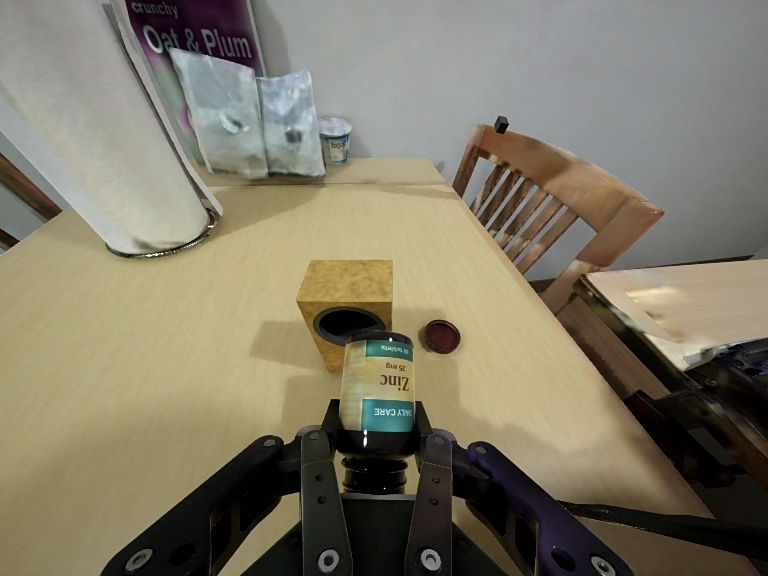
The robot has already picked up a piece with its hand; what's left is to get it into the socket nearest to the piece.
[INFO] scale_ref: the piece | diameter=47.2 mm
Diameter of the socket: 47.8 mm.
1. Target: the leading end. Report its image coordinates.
(380, 339)

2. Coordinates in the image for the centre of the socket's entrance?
(349, 329)

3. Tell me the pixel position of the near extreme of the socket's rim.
(350, 310)

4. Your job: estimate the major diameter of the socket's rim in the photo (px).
61 px

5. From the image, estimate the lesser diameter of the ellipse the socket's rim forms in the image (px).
34 px

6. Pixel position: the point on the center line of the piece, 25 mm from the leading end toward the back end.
(378, 376)

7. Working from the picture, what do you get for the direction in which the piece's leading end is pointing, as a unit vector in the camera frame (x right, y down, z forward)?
[0.03, -0.88, 0.47]

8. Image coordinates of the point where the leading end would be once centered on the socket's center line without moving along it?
(347, 345)

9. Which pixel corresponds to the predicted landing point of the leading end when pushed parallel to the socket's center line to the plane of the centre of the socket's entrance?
(380, 322)

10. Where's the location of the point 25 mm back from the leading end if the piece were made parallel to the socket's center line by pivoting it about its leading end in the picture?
(378, 373)

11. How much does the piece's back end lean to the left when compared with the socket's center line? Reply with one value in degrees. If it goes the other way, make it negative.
-2

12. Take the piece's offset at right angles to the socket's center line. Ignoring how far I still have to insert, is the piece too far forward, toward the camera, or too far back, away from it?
It's too far forward.

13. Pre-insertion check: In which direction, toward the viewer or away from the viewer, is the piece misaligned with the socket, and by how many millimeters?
Toward the viewer, 13.1 mm

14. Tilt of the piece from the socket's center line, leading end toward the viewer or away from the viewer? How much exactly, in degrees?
Toward, 15°

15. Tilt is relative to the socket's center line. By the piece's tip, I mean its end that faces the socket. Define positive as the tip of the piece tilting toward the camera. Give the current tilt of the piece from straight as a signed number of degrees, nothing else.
15

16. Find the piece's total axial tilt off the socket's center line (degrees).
16°
